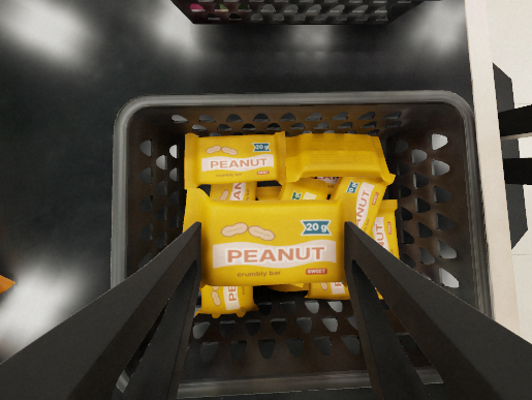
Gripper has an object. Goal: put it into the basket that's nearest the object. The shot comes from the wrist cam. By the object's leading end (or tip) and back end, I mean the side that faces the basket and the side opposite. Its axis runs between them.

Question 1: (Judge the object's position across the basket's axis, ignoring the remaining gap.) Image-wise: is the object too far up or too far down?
Too far up
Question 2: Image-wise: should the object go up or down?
Down
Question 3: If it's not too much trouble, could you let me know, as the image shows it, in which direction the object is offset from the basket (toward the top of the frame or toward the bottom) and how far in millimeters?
Toward the top of the frame, 5.1 mm
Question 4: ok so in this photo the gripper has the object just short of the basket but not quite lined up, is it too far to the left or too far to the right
too far to the left
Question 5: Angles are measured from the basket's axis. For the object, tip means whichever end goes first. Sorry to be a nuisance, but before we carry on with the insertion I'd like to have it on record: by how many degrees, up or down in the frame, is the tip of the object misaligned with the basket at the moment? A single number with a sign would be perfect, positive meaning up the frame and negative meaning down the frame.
+7°
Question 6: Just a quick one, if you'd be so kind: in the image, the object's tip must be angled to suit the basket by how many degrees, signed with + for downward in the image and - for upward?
+7°
